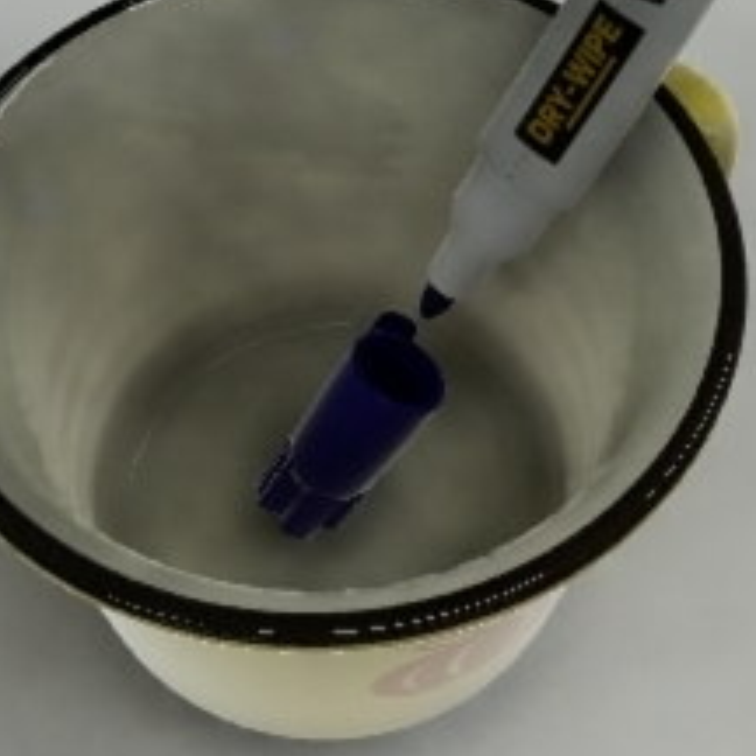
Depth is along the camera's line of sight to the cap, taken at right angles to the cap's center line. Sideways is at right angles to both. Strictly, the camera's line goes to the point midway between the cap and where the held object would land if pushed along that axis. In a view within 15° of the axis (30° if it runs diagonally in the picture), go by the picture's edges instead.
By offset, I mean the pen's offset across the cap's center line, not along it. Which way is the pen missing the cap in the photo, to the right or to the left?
It's missing it to the left.

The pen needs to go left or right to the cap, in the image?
Right

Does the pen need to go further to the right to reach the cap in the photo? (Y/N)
Y

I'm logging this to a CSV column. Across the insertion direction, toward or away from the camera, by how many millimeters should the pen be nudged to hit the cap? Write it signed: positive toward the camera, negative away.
3.1

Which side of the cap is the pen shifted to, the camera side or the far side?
The far side, 3.1 mm.
